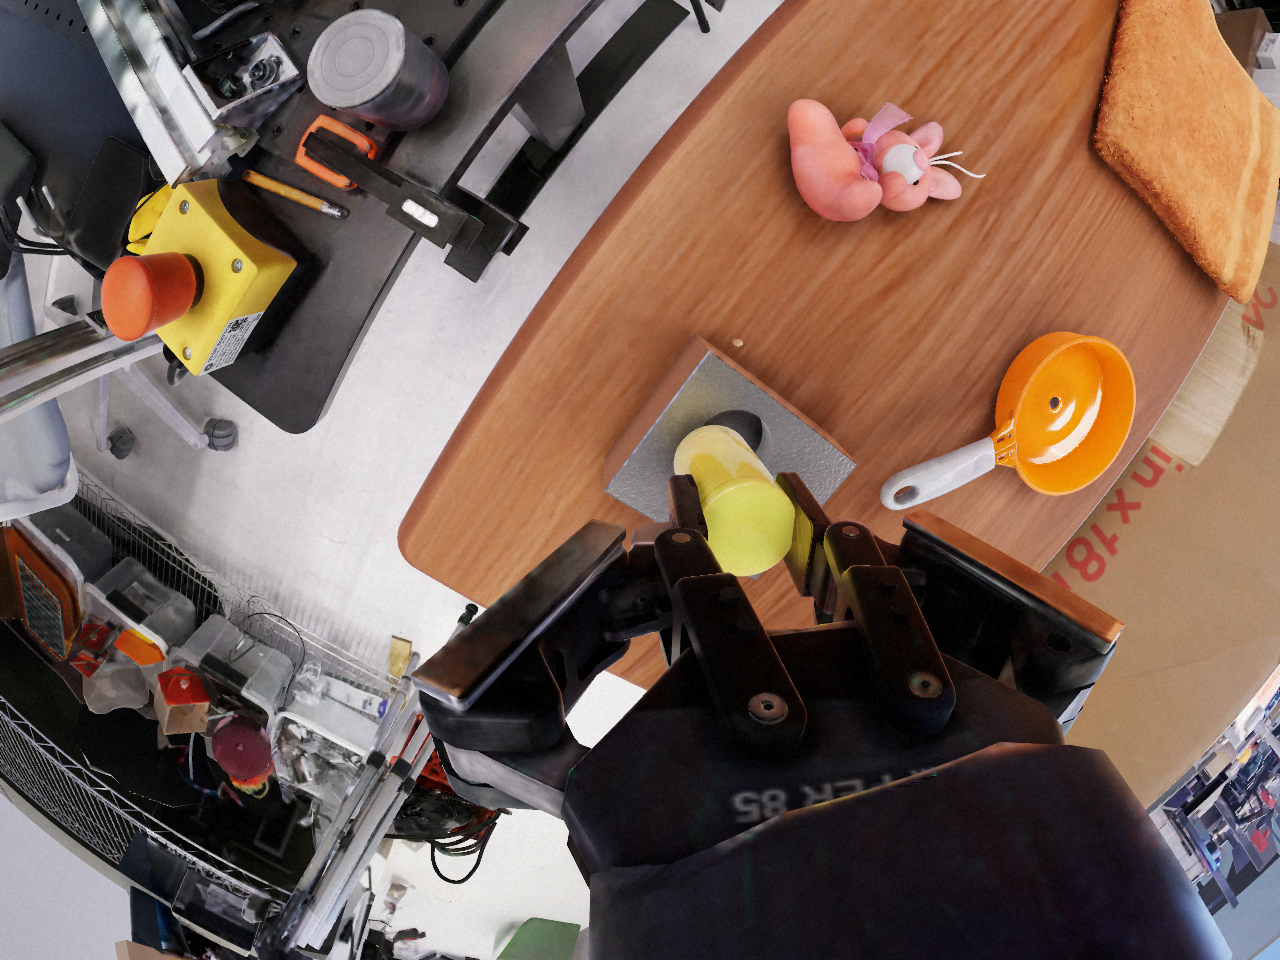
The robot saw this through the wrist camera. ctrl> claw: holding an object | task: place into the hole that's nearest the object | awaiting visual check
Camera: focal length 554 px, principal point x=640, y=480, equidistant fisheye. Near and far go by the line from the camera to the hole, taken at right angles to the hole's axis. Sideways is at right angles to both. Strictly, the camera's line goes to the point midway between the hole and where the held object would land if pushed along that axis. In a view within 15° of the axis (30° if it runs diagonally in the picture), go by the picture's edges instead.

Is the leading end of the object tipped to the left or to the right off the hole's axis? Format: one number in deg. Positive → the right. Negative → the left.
-2

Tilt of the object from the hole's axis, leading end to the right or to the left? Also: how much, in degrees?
2° left

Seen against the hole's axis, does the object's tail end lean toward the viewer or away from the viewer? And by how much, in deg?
4° toward

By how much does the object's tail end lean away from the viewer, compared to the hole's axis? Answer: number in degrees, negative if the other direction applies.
-4

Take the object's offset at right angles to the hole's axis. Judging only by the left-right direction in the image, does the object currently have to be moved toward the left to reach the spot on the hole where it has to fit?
No

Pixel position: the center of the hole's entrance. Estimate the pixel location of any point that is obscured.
x=733, y=448

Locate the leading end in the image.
x=712, y=462

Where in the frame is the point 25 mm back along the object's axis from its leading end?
x=724, y=486

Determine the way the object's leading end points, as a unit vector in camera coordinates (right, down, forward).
[-0.04, -0.35, 0.94]

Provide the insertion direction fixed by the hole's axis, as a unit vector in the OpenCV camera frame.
[-0.05, -0.43, 0.90]

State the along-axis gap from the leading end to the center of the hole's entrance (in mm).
7.6

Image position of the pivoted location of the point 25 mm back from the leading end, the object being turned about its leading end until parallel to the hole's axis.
x=724, y=492

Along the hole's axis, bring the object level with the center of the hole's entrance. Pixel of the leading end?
x=709, y=454

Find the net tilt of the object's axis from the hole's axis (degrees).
5
